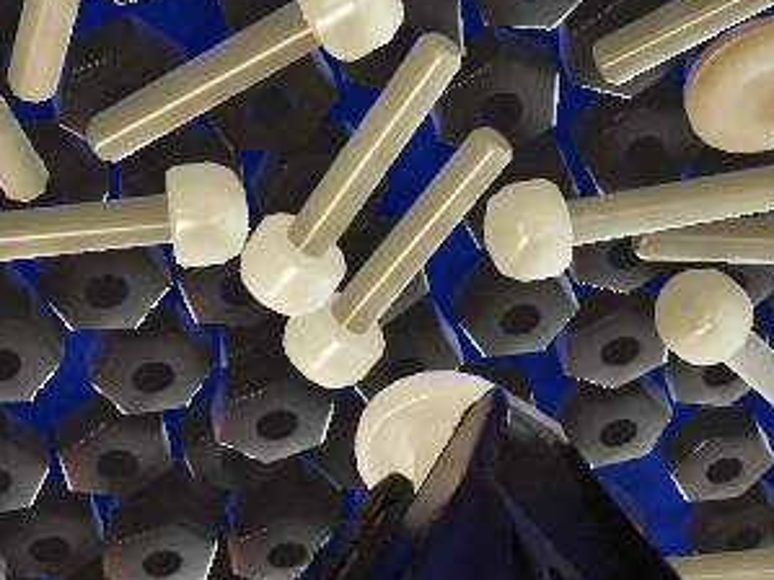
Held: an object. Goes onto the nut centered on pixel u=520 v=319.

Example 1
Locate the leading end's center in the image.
[443, 439]

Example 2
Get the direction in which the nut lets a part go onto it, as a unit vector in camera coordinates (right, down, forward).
[-0.19, -0.73, 0.65]

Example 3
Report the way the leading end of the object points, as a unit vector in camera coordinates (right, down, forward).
[0.04, -0.64, 0.77]

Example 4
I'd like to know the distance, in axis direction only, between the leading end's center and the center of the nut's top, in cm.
0.72 cm

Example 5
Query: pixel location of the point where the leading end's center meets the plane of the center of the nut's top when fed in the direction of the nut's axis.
[421, 362]

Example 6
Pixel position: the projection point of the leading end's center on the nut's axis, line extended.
[546, 396]

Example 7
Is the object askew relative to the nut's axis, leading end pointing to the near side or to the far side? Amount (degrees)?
Far side, 12 degrees

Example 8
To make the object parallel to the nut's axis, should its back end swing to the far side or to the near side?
Far side

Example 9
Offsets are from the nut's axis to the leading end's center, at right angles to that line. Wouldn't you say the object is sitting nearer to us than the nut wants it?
No

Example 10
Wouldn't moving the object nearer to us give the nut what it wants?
Yes

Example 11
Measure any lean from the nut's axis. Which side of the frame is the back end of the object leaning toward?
Left

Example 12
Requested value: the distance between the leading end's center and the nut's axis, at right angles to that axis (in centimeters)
0.74 cm
